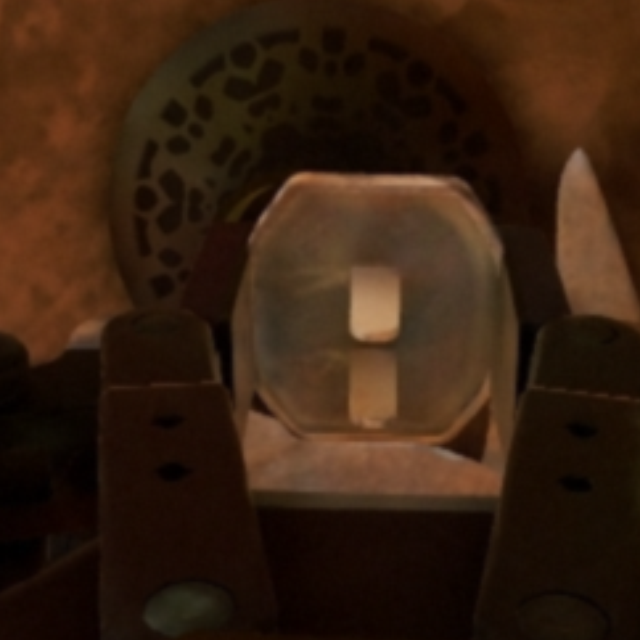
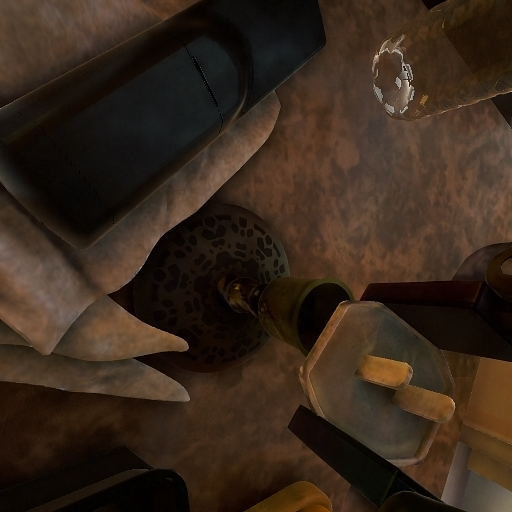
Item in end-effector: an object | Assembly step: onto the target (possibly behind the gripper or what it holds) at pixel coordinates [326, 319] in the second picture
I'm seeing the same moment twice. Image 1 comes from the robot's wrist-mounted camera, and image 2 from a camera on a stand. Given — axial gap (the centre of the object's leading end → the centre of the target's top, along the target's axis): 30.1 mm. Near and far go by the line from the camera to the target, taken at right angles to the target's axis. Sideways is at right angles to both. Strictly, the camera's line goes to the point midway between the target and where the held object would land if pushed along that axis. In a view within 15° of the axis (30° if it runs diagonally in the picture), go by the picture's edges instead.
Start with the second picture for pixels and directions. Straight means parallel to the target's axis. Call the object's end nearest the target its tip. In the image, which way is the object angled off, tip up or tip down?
Tip down
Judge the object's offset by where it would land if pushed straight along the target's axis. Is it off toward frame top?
No
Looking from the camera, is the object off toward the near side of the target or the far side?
Near side
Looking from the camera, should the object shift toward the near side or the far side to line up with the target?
Far side
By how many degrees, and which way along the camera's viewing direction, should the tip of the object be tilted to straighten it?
18° toward the camera
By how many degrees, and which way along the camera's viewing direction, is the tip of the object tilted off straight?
18° away from the camera
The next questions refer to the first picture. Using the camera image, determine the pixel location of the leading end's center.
[374, 308]
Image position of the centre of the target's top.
[294, 262]
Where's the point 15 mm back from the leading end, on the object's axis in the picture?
[373, 364]
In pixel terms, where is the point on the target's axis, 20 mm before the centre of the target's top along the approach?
[285, 281]
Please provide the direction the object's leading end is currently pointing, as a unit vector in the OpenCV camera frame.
[0.01, -0.50, 0.86]
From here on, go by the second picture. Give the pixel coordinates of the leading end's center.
[376, 379]
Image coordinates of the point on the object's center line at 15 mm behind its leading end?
[416, 391]
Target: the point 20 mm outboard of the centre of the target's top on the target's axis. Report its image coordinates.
[372, 333]
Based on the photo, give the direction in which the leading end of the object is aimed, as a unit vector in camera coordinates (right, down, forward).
[-0.27, 0.16, 0.95]
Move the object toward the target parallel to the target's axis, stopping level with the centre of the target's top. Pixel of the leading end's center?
[304, 348]
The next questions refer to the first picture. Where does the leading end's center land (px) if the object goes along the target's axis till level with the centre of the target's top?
[375, 277]
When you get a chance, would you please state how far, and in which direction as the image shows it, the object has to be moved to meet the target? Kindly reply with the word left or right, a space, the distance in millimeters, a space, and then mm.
left 13 mm
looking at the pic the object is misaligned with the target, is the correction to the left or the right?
to the left
